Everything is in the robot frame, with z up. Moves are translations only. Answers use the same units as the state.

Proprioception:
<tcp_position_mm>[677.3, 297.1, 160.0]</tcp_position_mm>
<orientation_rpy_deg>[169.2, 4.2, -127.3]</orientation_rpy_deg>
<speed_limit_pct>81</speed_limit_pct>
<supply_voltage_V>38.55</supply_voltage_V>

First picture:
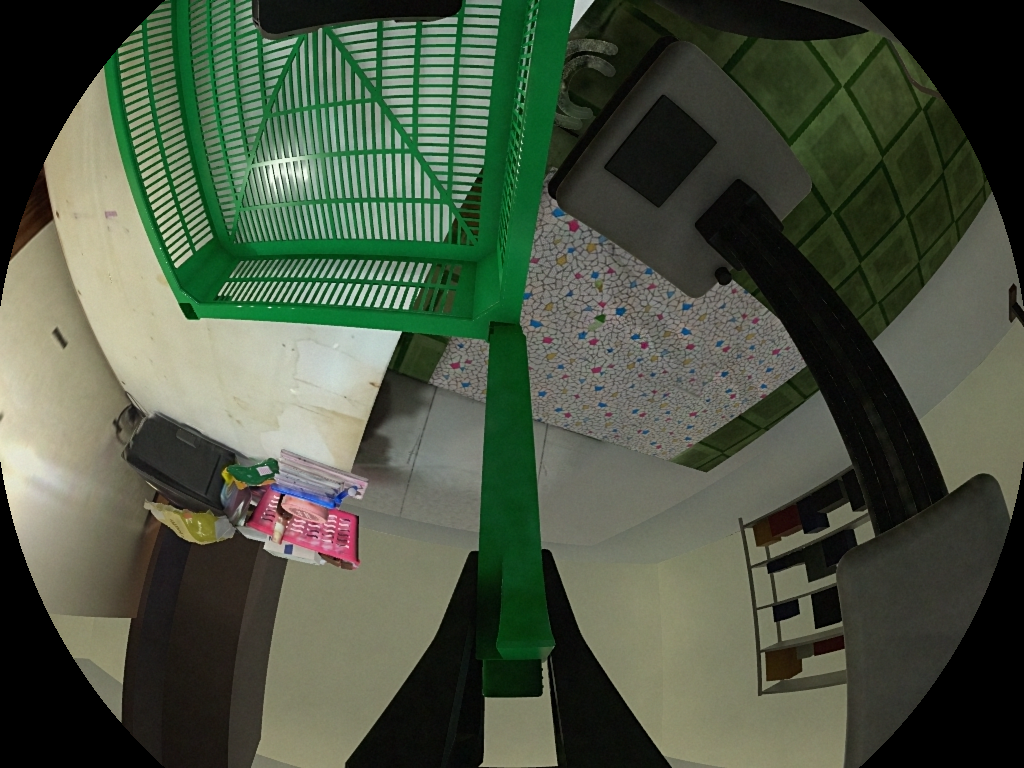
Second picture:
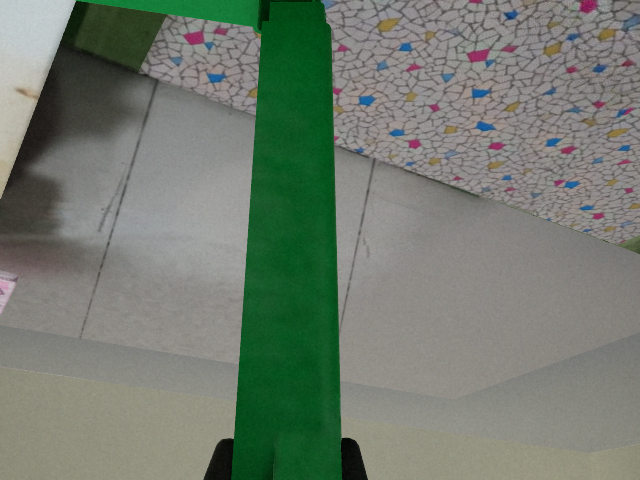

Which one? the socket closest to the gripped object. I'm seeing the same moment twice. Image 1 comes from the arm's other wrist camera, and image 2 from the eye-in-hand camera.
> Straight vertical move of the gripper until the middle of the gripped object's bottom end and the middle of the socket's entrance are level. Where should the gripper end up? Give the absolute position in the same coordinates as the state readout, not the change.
[677.3, 297.1, 156.9]
